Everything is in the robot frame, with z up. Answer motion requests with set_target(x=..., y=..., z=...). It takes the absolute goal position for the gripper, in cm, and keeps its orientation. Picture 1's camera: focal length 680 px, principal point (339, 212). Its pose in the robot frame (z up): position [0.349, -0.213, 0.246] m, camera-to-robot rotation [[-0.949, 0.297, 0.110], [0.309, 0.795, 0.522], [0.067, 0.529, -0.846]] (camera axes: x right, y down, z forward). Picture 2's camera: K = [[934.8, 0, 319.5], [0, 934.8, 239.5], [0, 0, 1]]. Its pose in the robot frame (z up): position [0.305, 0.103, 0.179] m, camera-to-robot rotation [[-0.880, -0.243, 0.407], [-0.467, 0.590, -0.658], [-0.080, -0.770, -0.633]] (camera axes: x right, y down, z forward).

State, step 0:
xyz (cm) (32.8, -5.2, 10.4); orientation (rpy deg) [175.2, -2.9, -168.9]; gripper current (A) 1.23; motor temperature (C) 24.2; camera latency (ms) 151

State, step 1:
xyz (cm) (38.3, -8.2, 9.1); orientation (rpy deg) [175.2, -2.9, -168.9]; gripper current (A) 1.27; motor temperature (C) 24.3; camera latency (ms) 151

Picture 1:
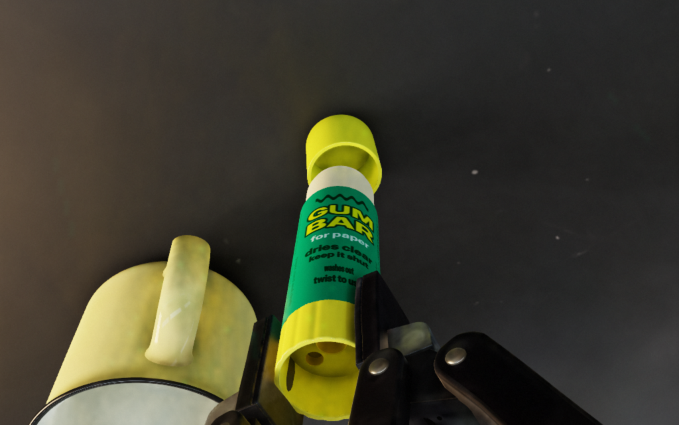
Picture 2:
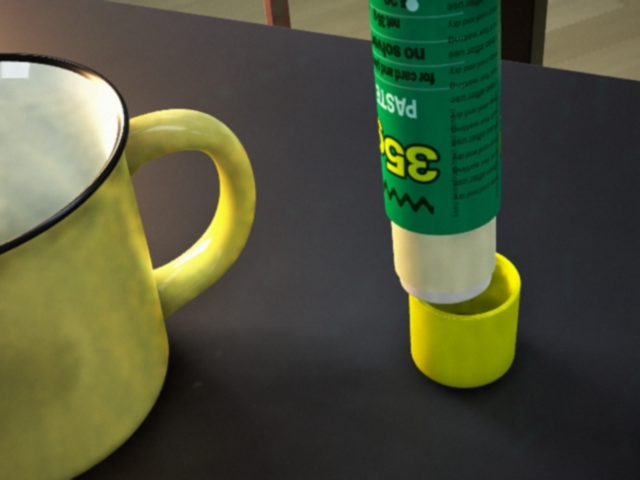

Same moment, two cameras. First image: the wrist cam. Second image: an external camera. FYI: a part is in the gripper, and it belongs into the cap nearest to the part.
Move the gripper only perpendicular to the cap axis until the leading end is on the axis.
set_target(x=37.9, y=-8.7, z=9.1)
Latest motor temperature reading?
24.3 C
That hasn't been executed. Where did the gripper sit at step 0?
(32.8, -5.2, 10.4)
